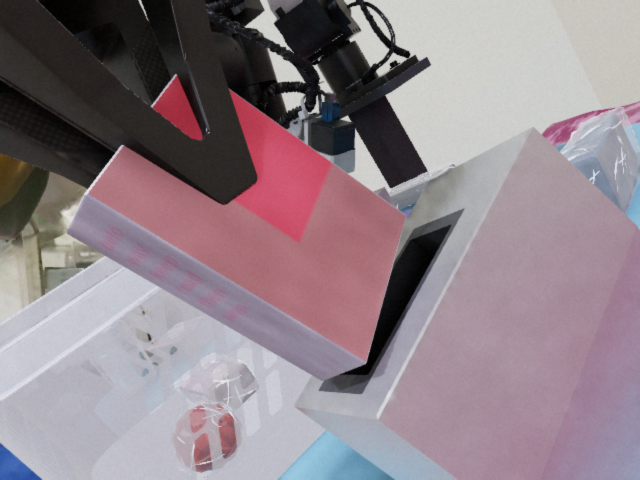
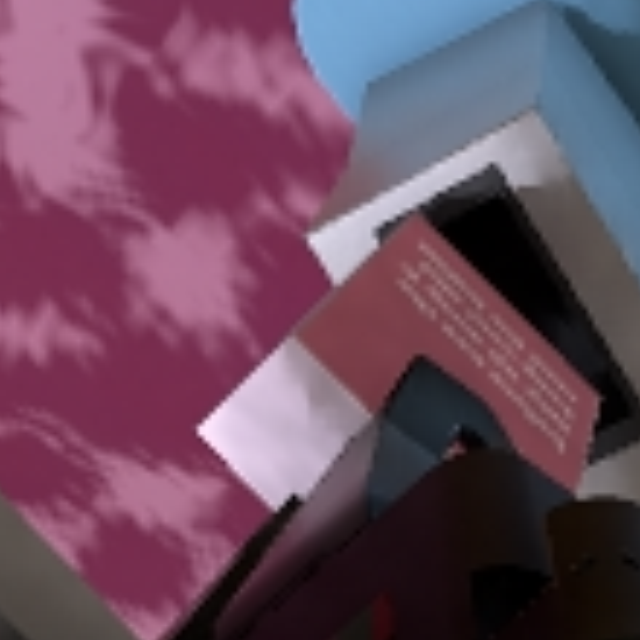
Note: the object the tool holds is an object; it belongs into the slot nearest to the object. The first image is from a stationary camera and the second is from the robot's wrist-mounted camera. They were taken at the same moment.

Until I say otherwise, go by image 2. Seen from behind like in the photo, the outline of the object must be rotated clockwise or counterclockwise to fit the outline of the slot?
clockwise

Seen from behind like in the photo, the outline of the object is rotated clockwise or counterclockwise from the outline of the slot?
counterclockwise

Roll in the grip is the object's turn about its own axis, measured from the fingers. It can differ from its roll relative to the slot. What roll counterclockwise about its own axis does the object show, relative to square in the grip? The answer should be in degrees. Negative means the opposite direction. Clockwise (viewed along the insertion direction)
0

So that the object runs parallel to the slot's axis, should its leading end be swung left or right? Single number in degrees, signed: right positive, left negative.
-6

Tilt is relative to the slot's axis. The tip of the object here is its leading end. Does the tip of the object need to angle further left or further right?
Further left

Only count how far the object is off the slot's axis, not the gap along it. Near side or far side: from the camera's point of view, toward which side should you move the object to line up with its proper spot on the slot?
Far side

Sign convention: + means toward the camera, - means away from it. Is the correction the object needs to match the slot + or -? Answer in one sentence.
The correction is -.

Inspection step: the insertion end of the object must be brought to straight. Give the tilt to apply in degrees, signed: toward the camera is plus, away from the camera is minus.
4°

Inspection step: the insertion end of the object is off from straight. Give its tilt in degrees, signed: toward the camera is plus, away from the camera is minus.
-4°
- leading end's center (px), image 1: (366, 295)
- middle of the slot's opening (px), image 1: (391, 299)
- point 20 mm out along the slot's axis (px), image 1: (337, 255)
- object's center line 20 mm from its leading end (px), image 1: (305, 255)
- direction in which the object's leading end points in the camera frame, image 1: [0.80, 0.53, 0.28]
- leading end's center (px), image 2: (471, 337)
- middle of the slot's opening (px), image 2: (517, 331)
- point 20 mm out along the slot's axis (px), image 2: (511, 378)
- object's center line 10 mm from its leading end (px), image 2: (460, 356)
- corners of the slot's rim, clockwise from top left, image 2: (398, 248), (499, 192), (635, 414), (534, 464)
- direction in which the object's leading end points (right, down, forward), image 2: [0.19, -0.16, 0.97]
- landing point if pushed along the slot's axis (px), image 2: (475, 318)
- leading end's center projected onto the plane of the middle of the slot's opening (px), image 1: (391, 315)
